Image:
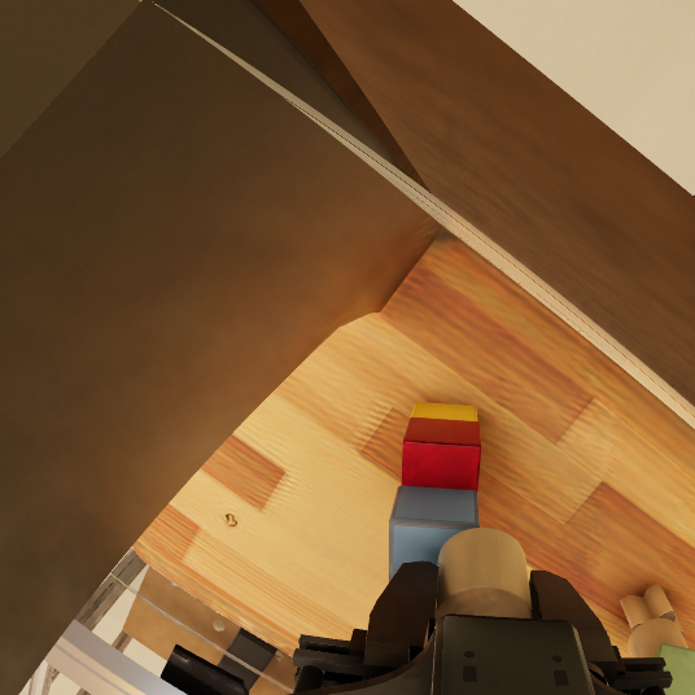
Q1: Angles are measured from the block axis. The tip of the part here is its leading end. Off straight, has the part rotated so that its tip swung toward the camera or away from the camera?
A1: Toward the camera
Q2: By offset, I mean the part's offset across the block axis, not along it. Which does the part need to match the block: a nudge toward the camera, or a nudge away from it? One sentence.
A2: It needs a nudge away from the camera.
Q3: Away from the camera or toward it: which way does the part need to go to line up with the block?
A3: away
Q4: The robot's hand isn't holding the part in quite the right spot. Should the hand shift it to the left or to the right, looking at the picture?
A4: It should shift it to the left.
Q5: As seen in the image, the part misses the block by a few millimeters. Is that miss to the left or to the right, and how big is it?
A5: To the right, 16.6 mm
